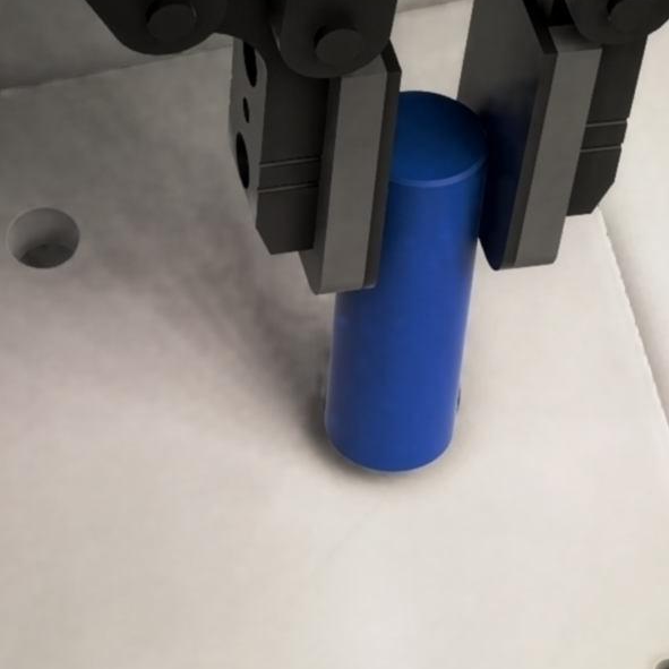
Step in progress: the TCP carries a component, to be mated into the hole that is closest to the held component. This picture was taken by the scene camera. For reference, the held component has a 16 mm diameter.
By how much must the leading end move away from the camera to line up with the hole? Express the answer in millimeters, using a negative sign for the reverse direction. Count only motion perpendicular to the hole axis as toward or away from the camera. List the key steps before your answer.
Leading end at [389, 426], hole at [390, 391]
Gap along the axis ≈ 2.5 mm
Pushed straight in, it lands at [389, 435]
Its miss has a component of 43.3 px closer to the camera
Scale that way ≈ 7.11 px/mm
Offset = 43.3 / 7.11 = 6.1 mm
Final answer: +6.1

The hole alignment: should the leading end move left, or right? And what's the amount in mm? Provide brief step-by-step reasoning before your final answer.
Leading end at [389, 426], hole at [390, 391]
Gap along the axis ≈ 2.5 mm
Pushed straight in, it lands at [389, 435]
Its miss has a component of 1.3 px left
Scale that way ≈ 8.01 px/mm
Offset = 1.3 / 8.01 = 0.2 mm
Final answer: 0.2 mm right

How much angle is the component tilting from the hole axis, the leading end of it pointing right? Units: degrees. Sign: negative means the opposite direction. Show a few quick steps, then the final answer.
Leading end at [389, 426]
30 mm back along its center line: [407, 254]
If it were straight, that would be at [389, 308]
The difference has a component of 17.9 px right
At about 8.55 px/mm, that's 17.9 / 8.55 = 2.1 mm
Its back end leans asin(2.1 / 30) = 4° that way, so its leading end points left
Final answer: -4

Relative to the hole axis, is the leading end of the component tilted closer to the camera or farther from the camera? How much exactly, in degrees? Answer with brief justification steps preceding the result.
If it were straight, the component would be seen about 27° from end-on
It's seen about 43° from end-on
Its back end leans 43 - 27 = 16° farther from the camera, so its leading end points closer to the camera
Final answer: 16° closer

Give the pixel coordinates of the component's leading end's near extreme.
[390, 474]

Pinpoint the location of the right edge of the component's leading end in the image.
[453, 429]

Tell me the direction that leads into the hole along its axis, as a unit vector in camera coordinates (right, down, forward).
[-0.04, 0.45, 0.89]

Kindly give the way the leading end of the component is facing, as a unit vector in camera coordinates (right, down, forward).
[-0.10, 0.67, 0.73]

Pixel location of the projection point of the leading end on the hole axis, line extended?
[390, 382]
